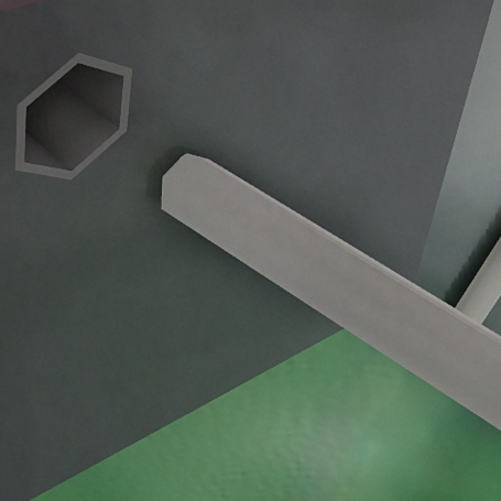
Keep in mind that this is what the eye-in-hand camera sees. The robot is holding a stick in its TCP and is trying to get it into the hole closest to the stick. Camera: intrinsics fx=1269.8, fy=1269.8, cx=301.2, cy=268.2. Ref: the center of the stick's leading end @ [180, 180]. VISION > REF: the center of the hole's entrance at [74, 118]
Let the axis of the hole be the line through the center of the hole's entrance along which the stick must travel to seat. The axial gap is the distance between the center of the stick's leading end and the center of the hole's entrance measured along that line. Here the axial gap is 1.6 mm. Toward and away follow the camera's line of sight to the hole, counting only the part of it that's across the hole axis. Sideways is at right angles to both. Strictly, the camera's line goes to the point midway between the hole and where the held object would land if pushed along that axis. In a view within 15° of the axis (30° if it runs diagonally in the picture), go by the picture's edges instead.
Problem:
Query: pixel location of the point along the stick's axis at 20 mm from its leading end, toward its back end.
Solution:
[442, 345]
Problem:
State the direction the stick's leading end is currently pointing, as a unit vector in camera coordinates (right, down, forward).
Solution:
[-0.72, -0.46, 0.51]
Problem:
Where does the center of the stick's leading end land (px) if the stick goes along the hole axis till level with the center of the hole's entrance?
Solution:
[164, 168]
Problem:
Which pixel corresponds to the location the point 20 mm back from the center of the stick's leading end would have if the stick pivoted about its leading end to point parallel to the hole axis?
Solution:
[427, 374]
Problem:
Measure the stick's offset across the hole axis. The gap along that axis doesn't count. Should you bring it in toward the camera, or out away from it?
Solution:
In toward the camera
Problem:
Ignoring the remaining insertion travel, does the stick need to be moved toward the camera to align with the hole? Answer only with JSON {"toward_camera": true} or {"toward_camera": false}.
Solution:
{"toward_camera": true}
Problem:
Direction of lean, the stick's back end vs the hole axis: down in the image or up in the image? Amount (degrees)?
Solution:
up, 4.6°
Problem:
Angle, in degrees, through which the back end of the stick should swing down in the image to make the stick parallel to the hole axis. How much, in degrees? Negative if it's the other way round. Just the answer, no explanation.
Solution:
4.6
